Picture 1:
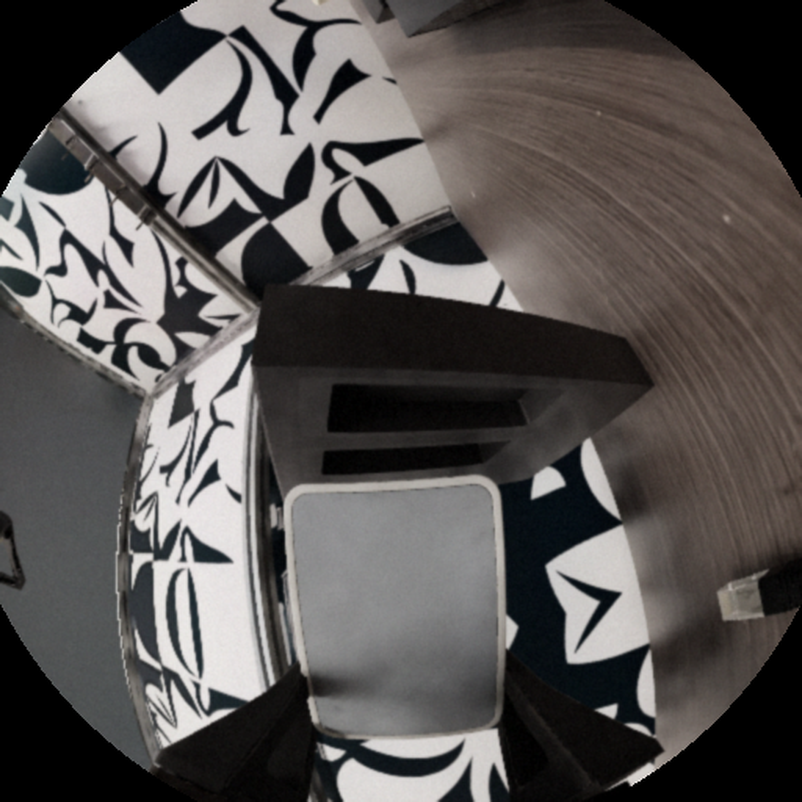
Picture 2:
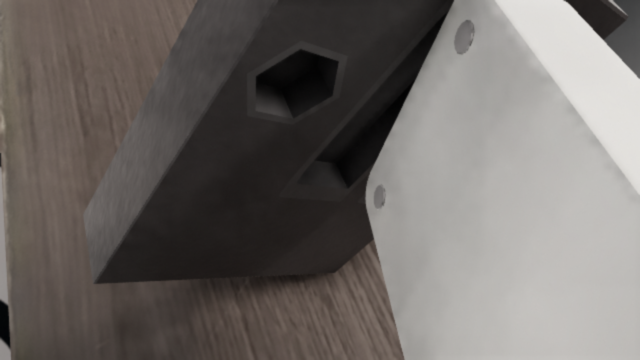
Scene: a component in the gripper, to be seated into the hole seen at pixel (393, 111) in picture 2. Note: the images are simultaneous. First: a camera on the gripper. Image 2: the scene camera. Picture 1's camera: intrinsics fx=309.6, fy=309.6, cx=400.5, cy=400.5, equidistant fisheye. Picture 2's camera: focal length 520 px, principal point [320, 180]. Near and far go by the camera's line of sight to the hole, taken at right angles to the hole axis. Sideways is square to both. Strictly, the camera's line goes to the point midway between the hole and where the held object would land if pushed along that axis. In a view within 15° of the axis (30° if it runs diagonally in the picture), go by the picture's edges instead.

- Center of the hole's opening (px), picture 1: [418, 459]
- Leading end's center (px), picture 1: [391, 481]
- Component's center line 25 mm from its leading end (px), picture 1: [395, 553]
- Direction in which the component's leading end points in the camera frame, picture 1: [-0.06, -0.96, 0.28]
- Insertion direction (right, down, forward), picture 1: [-0.17, -0.83, 0.52]
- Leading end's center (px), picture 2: [442, 103]
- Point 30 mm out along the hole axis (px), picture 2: [443, 199]
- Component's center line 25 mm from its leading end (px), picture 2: [474, 171]
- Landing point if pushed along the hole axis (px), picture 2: [427, 80]
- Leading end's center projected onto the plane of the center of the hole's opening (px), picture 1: [387, 459]

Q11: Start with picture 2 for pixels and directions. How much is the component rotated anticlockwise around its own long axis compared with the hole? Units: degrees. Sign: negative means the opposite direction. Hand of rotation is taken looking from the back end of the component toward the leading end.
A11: 18

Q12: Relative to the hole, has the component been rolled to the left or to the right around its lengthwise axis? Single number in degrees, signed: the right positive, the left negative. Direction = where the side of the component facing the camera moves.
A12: -18

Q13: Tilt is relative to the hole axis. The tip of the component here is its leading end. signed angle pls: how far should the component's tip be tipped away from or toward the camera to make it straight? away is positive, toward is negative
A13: -16°

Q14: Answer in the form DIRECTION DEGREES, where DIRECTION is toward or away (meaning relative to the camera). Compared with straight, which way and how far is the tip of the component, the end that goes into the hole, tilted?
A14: away 16

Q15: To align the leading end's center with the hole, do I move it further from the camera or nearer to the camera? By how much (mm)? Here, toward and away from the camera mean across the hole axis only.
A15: 4 mm further

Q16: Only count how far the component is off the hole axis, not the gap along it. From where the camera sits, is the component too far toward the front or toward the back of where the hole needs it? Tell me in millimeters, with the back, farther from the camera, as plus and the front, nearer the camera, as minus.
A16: -4 mm

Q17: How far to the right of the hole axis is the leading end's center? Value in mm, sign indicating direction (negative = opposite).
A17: 12

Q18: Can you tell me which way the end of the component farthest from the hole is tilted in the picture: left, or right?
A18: Left
